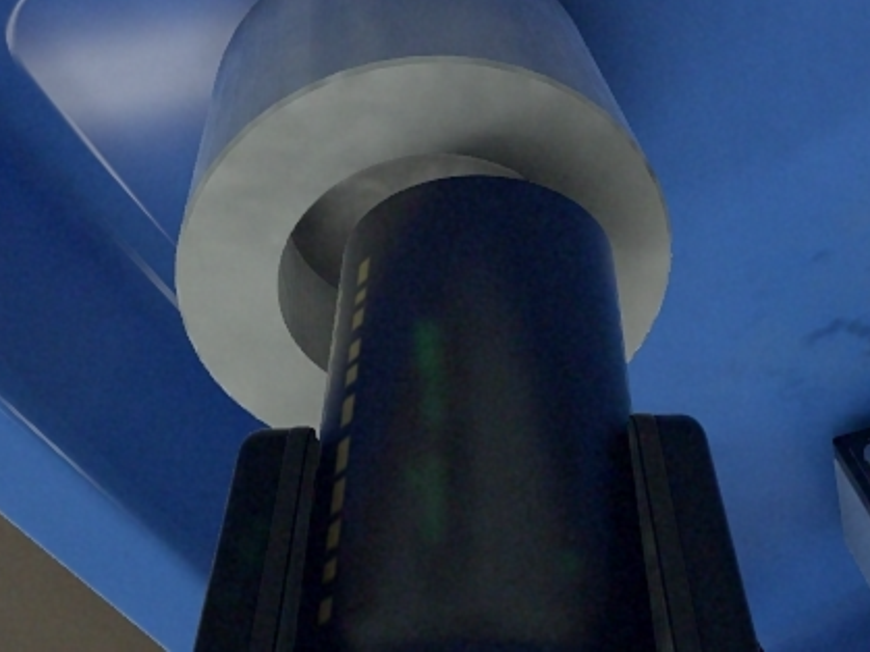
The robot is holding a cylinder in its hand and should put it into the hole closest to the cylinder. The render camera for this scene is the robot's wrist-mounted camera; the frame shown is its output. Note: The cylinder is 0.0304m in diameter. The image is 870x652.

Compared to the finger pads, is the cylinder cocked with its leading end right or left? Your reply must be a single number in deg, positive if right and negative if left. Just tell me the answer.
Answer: 1
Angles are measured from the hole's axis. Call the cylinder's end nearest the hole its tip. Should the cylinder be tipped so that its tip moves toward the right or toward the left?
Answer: Its tip should move toward the left.
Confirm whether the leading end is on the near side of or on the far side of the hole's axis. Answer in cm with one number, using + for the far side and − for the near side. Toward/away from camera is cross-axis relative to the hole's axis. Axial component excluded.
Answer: -0.49
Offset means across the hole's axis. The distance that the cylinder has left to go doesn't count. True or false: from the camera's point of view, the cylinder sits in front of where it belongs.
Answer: True
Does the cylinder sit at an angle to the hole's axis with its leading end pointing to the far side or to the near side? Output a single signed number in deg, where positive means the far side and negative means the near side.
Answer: -13
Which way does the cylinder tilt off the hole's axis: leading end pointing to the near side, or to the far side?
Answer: Near side
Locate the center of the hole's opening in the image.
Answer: (430, 285)
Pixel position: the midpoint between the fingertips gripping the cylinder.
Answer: (473, 479)
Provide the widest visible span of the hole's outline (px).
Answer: 302
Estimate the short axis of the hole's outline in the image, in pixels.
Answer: 243
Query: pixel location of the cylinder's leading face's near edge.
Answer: (459, 169)
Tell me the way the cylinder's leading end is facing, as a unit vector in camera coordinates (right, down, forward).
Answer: [0.01, -0.68, 0.73]
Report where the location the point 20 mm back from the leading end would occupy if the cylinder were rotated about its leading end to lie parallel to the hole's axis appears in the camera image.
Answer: (503, 386)
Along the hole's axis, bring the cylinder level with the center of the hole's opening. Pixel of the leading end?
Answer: (473, 243)
